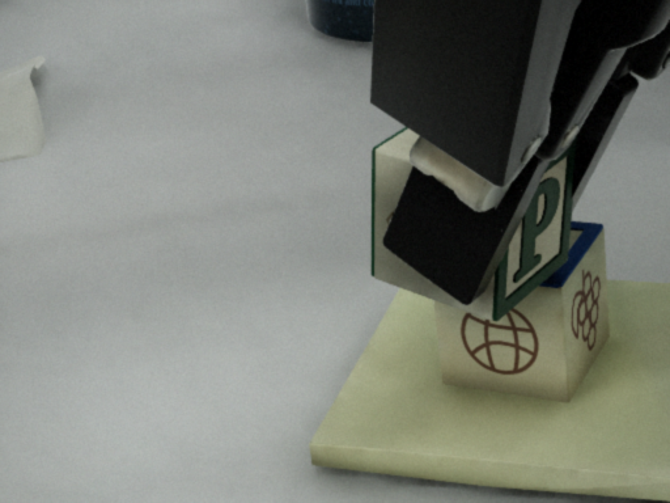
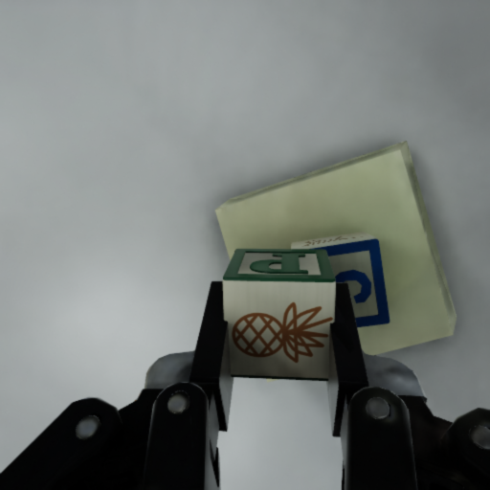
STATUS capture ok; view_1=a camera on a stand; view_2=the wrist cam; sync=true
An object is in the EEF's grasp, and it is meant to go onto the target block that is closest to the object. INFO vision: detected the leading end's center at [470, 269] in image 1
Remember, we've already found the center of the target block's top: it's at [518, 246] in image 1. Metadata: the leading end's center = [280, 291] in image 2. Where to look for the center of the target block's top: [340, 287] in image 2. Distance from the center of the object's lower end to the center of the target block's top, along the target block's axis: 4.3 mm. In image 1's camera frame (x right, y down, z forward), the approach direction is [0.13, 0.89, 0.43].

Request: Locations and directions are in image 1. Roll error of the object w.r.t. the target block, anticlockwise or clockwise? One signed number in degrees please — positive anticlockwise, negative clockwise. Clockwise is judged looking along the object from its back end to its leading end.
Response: -10
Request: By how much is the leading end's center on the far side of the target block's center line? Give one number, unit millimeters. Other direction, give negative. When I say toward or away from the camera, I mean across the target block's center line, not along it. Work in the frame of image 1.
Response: -17
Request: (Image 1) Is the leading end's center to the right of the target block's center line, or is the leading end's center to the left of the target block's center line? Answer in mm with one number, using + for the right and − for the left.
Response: -10
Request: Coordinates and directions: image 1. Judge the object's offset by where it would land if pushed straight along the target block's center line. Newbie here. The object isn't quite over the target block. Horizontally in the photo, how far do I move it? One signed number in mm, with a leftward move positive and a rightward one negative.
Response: -10 mm
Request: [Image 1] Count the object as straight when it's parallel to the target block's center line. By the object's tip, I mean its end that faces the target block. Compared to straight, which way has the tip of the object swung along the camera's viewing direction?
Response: Away from the camera
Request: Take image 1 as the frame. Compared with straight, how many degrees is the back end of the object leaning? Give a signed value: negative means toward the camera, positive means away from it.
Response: -4°
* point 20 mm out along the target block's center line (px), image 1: [511, 161]
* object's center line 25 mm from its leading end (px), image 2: [278, 323]
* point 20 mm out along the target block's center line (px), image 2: [348, 302]
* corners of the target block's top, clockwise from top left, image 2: [290, 251], [378, 237], [391, 323], [304, 335]
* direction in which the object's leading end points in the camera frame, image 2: [0.10, -0.25, 0.96]
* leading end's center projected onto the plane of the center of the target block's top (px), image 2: [280, 288]
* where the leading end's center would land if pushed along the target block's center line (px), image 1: [472, 288]
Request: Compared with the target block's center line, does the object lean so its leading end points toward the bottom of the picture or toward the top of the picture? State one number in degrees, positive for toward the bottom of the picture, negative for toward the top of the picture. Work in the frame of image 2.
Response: -8
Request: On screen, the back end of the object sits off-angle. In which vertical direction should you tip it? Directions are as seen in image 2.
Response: Up
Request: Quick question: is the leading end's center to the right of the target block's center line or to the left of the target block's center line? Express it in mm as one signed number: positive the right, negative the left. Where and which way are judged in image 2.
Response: -20
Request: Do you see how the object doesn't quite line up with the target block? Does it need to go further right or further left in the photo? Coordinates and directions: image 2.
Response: It needs to go further right.
